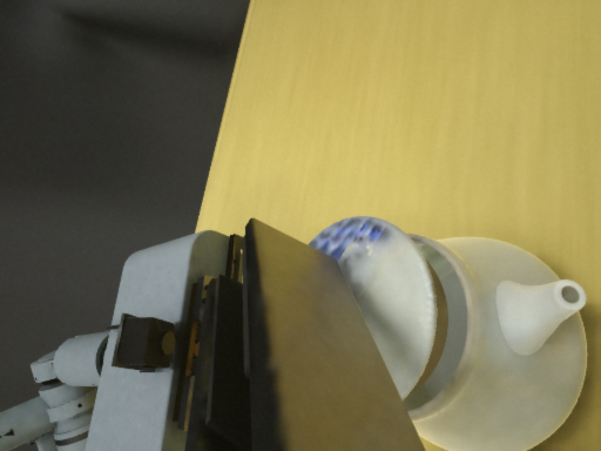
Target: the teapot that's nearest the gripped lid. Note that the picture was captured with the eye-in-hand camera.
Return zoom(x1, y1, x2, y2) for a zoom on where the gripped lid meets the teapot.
zoom(220, 171, 500, 451)
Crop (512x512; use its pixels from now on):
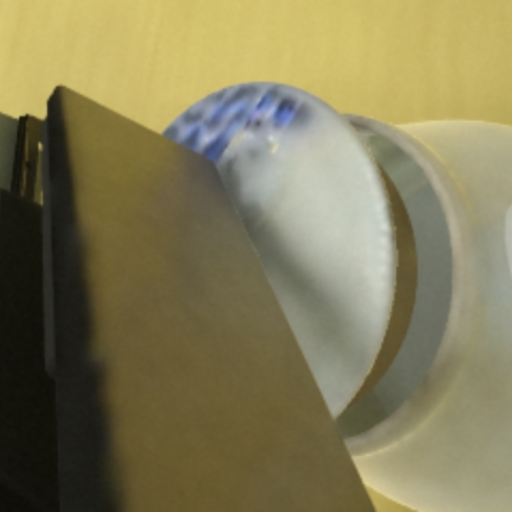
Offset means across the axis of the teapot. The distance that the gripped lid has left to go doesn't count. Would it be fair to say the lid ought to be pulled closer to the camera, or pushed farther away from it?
pulled
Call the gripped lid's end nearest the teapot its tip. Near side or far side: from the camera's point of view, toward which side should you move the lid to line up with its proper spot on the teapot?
Near side
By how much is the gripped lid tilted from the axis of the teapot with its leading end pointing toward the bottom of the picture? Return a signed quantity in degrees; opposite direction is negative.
-2
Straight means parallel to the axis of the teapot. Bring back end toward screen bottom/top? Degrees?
Toward screen top, 2°
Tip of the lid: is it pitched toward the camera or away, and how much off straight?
Away, 2°
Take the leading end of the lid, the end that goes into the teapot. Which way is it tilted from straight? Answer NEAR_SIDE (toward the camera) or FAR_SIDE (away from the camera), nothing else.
FAR_SIDE
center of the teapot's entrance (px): [307, 272]
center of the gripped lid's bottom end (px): [289, 268]
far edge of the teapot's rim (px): [202, 246]
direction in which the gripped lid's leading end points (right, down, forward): [0.74, 0.24, 0.63]
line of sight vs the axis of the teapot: 40°
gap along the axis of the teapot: 3.9 mm
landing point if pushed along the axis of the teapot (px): [303, 272]
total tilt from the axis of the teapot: 3°
